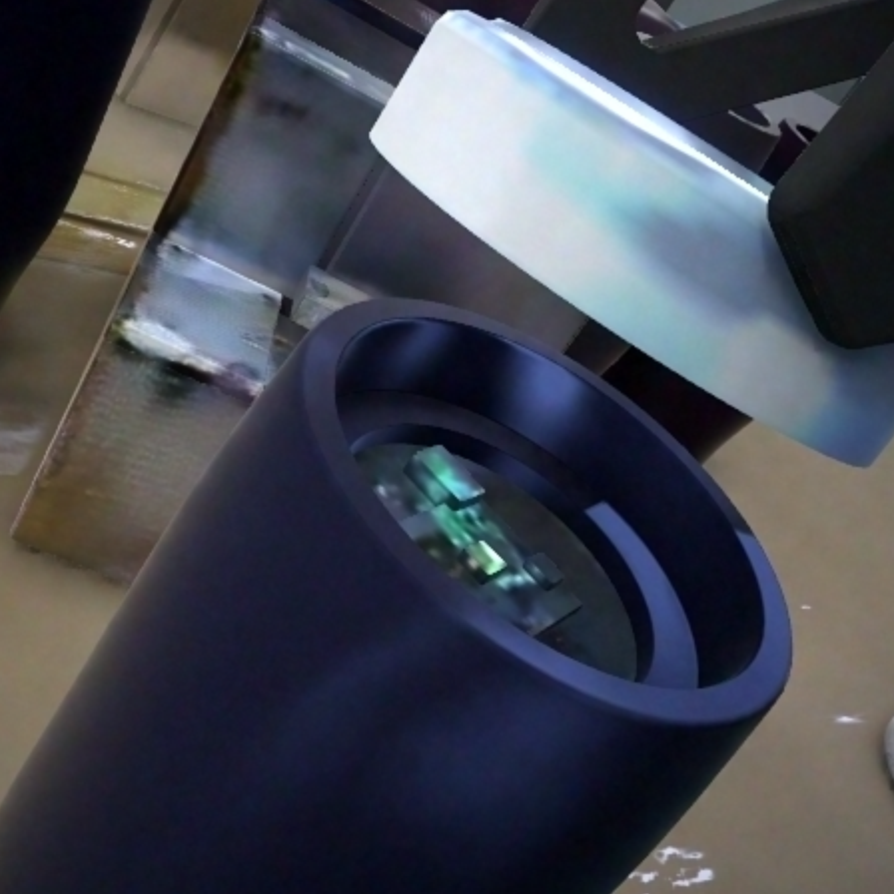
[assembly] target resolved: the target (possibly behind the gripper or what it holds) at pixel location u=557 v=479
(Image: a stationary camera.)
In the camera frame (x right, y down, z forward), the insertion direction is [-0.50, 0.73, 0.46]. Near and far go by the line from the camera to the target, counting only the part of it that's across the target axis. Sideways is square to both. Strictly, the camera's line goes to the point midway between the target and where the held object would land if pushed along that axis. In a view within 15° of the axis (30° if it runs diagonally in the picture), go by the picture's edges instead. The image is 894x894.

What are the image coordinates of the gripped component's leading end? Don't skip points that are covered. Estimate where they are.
x=618, y=289
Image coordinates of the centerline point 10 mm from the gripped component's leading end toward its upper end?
x=675, y=207
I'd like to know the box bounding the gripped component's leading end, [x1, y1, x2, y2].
[370, 132, 869, 467]
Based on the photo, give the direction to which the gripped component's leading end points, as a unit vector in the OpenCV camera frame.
[-0.53, 0.81, 0.26]
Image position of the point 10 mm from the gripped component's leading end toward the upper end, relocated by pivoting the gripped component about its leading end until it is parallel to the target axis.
x=676, y=211
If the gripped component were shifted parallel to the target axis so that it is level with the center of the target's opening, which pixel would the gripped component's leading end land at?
x=474, y=483
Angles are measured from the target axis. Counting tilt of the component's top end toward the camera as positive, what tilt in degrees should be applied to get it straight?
12°
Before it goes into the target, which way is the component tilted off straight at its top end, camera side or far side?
Far side
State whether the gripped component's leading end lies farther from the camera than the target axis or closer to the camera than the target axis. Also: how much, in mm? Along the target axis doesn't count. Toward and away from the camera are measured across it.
13 mm closer
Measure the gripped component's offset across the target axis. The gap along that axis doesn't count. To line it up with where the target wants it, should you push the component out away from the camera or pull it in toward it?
Push out
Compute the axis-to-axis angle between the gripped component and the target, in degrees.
13
